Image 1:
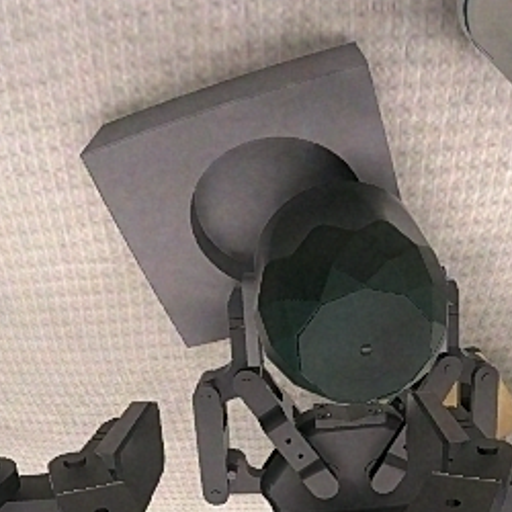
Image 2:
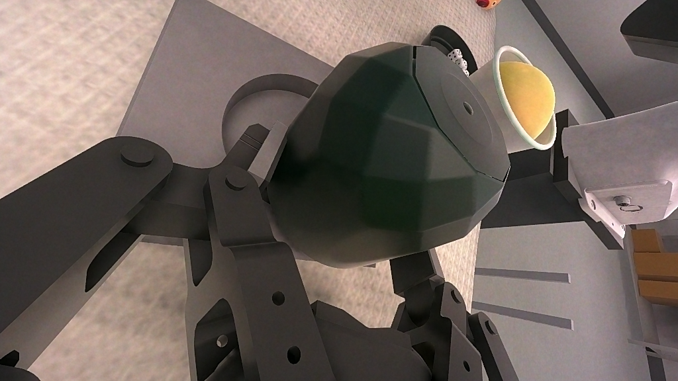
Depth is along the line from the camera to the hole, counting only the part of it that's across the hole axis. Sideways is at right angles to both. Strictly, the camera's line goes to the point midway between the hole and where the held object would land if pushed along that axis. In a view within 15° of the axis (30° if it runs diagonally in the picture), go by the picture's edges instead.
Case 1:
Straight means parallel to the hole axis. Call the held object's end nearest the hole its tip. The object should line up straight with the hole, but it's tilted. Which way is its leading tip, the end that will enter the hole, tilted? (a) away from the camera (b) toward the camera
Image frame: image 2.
b

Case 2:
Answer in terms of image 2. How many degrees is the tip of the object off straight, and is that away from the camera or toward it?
10°, toward the camera

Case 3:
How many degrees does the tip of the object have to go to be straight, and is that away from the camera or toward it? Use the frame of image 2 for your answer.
10°, away from the camera

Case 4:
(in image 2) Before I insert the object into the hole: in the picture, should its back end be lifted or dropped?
Dropped

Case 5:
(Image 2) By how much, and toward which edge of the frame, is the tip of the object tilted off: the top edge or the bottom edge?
4° toward the bottom edge

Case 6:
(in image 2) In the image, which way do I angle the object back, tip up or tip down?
Tip up

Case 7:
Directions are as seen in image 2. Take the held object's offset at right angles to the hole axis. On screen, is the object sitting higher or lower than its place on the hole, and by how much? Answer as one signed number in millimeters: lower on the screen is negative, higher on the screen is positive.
-32 mm

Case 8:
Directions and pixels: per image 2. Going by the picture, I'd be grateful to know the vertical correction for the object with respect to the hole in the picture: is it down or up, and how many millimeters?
Up, 32 mm

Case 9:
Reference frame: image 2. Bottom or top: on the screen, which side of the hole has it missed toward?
bottom
